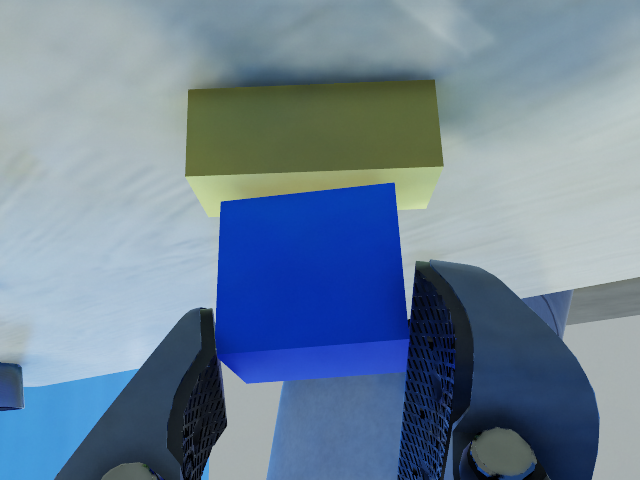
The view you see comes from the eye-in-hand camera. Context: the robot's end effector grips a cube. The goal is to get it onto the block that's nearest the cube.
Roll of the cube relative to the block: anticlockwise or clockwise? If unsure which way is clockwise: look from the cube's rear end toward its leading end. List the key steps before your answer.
Across its leading end, its midline runs from (234, 228) to (397, 211)
Matched to the block, that would run from (231, 222) to (397, 216)
So it's rolled about 8° anticlockwise
=> Anticlockwise

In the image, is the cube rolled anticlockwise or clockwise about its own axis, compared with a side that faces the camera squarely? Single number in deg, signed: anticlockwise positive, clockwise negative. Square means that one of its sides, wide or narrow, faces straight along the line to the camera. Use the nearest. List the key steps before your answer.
Across its leading end, its midline runs from (234, 228) to (397, 211)
Square to the camera, that would run from (231, 222) to (397, 217)
So it's rolled about 9° anticlockwise
=> +9

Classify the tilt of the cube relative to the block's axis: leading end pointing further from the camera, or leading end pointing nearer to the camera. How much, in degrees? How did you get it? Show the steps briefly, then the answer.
If it were straight, the cube would be seen about 71° from end-on
It's seen about 63° from end-on
Its rear end leans 71 - 63 = 8° nearer to the camera, so its leading end points further from the camera
=> 8° further

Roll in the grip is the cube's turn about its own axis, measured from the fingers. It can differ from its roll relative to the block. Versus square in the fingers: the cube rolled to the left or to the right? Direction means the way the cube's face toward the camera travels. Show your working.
Across its leading end, its midline runs from (234, 228) to (397, 211)
Square in the fingers, that would run from (231, 222) to (397, 216)
So it's rolled about 9° to the left
=> Left

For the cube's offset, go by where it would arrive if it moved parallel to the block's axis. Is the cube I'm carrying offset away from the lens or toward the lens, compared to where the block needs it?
It's offset away from the lens.

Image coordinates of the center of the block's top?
(315, 194)

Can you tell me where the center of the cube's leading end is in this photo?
(314, 219)

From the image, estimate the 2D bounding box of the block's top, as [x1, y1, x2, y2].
[184, 166, 444, 217]

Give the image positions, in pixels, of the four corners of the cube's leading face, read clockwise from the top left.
(216, 201), (394, 182), (400, 235), (249, 250)

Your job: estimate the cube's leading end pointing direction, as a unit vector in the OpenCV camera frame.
[-0.03, -0.91, 0.42]

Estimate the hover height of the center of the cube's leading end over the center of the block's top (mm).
5.0

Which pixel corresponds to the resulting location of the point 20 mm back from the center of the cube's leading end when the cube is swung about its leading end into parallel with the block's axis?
(317, 308)

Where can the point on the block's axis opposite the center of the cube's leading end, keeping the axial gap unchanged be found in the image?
(316, 215)

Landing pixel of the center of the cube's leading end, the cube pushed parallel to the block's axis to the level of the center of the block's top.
(313, 198)

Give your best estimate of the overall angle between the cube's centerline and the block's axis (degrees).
7
